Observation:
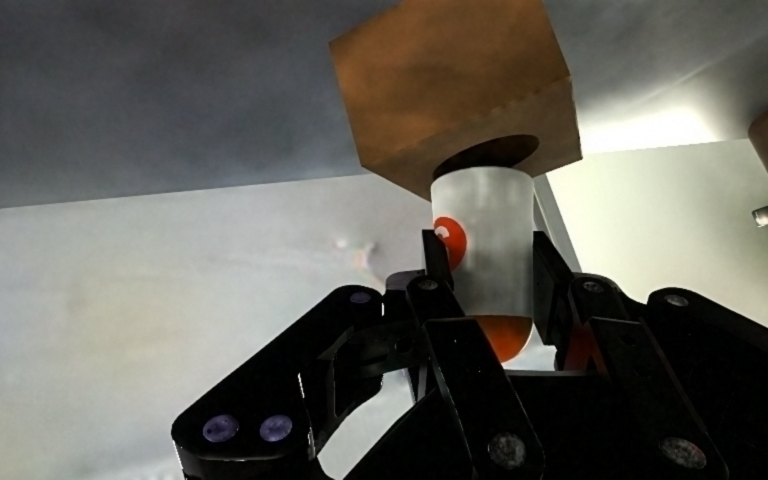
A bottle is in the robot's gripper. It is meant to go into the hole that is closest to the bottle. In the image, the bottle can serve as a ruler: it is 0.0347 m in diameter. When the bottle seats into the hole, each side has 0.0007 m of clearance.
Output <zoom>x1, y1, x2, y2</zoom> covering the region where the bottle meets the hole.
<zoom>320, 110, 680, 470</zoom>
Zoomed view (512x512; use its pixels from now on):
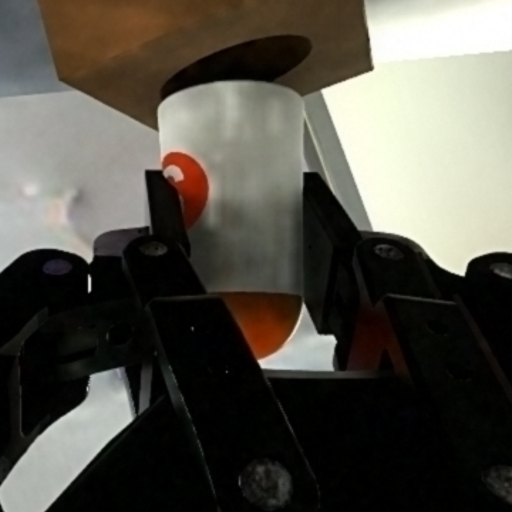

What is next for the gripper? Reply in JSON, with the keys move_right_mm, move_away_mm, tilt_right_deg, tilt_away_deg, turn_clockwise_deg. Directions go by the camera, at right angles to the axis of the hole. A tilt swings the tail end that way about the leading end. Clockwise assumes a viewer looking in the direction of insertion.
{"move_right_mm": 3.7, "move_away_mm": -8.7, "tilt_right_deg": 14, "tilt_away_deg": 6, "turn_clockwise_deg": 0}
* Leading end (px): (229, 107)
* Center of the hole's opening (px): (234, 73)
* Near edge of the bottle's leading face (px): (221, 79)
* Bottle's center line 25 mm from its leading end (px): (232, 207)
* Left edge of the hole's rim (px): (160, 99)
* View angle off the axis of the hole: 72 degrees
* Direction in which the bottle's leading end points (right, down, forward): [0.01, -0.97, 0.25]
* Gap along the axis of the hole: 0.49 cm
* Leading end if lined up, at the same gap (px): (241, 92)
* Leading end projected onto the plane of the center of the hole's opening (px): (223, 88)
